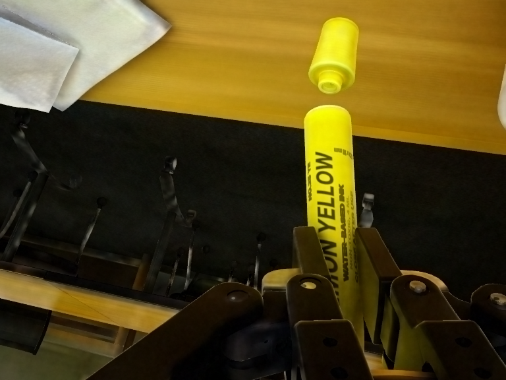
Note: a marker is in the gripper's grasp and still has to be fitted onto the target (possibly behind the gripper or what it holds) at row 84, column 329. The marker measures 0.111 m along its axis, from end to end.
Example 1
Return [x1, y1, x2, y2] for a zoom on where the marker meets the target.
[210, 70, 370, 230]
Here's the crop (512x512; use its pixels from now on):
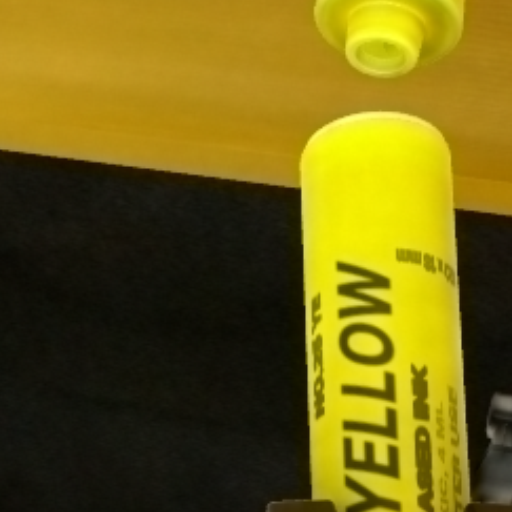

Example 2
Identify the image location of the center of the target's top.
[382, 45]

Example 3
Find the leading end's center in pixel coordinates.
[374, 151]

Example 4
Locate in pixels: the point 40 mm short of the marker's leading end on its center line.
[389, 448]

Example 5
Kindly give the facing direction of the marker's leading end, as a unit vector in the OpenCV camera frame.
[0.02, -0.90, 0.44]

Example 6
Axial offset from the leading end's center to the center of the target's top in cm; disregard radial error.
1.3 cm

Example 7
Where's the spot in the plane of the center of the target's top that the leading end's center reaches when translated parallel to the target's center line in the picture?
[391, 65]

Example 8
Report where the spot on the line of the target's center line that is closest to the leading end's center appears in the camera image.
[365, 132]

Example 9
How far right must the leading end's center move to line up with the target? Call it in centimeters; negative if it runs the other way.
-0.2

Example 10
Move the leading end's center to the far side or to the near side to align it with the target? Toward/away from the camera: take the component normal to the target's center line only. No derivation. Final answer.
near side

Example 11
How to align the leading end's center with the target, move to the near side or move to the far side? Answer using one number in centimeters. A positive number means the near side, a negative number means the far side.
0.4

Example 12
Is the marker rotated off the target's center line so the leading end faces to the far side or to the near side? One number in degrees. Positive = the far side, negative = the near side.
2

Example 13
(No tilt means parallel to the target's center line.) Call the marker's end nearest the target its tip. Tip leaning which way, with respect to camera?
Away from the camera.

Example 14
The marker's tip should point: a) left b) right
b

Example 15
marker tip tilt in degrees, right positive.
-12

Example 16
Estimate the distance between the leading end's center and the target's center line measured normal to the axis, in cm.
0.4 cm
